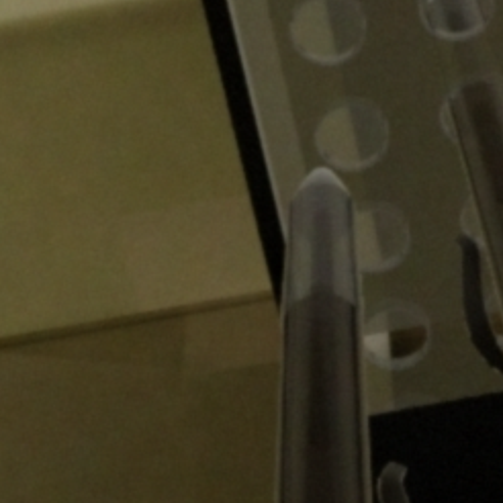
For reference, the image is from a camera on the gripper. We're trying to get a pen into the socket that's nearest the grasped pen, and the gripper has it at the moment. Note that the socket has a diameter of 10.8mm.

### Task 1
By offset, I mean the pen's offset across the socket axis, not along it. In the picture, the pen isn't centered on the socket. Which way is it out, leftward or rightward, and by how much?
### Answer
Leftward, 4.9 mm

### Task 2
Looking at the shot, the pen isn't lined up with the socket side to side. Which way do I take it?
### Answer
Right

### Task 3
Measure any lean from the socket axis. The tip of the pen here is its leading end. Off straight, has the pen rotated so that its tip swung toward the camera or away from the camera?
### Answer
Away from the camera

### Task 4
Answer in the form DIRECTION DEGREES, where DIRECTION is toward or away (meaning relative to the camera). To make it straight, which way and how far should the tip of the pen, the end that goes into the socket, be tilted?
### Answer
toward 7

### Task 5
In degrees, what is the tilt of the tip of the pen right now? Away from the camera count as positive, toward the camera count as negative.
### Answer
+7°
